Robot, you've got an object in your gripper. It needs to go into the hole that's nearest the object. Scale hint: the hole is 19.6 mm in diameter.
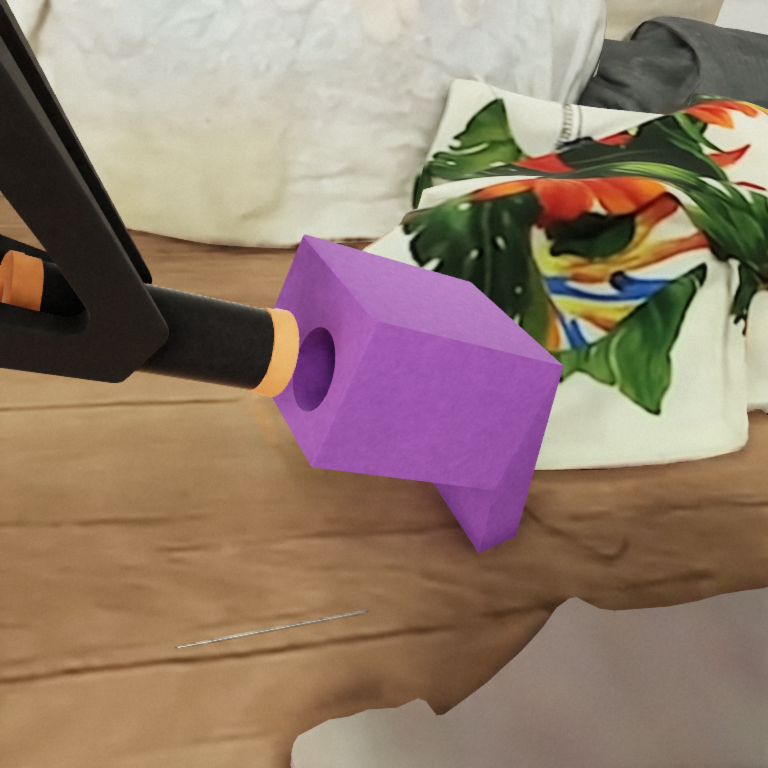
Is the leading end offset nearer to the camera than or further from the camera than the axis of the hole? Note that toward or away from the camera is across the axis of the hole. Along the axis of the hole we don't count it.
Nearer

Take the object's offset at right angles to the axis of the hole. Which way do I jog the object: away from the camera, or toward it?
away

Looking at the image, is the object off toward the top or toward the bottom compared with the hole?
It's off toward the top of the image.

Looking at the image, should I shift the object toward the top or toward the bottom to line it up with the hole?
Shift it toward the bottom of the image.

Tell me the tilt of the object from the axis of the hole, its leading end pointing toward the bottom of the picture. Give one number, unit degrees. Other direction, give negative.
-1

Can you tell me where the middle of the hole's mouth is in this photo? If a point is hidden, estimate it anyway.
(313, 369)

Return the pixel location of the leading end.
(280, 353)

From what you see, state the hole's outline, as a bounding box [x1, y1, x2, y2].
[293, 327, 335, 411]

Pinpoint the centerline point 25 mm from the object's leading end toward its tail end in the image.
(168, 332)

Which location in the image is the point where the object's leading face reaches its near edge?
(299, 357)

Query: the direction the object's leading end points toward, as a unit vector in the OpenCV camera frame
[0.84, 0.15, 0.53]

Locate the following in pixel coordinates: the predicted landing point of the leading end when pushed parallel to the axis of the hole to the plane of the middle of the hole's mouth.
(326, 363)
